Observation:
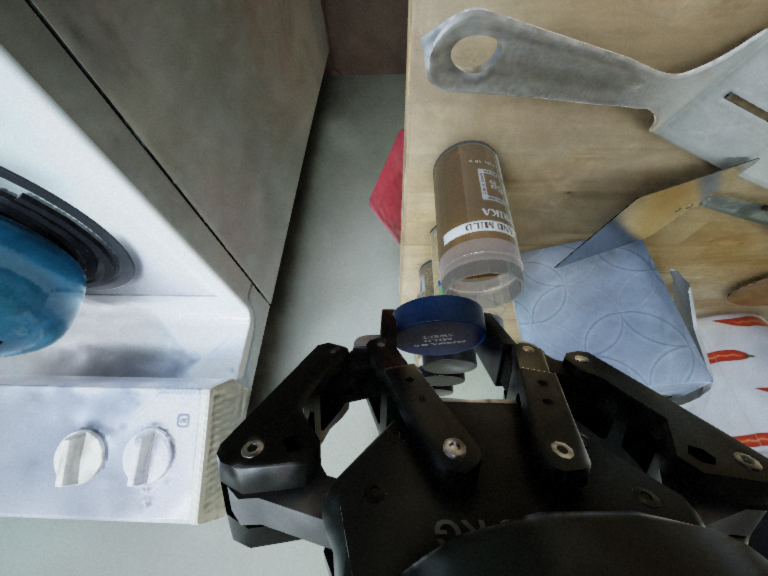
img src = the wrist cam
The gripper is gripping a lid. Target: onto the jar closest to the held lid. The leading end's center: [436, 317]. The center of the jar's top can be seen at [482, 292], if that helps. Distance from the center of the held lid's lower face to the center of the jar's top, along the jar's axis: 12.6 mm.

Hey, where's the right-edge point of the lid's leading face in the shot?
[483, 312]
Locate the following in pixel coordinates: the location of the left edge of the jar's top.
[443, 296]
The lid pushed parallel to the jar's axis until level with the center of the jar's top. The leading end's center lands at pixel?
[434, 296]
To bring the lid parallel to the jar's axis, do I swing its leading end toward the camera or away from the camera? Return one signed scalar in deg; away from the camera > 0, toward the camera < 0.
-1
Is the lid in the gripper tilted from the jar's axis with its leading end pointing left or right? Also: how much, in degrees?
Left, 2 degrees
